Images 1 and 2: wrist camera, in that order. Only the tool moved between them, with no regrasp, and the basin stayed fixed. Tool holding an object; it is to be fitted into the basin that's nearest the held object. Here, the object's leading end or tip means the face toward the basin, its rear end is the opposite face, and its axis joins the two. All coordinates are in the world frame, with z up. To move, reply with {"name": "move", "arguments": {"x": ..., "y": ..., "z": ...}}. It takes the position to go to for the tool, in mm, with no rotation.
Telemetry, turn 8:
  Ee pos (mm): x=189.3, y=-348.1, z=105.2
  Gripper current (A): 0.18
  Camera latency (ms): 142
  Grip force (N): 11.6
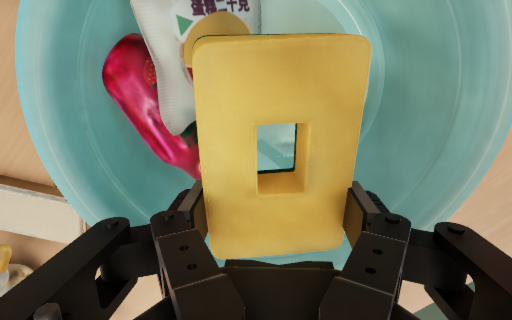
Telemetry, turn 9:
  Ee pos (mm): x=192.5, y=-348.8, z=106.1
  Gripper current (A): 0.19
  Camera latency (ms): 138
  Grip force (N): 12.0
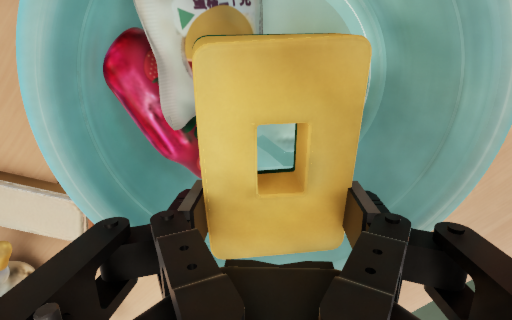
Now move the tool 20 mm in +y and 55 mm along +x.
{"name": "move", "arguments": {"x": 247.5, "y": -328.8, "z": 106.1}}
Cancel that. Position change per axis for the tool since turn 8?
x=3.2, y=-0.7, z=0.9
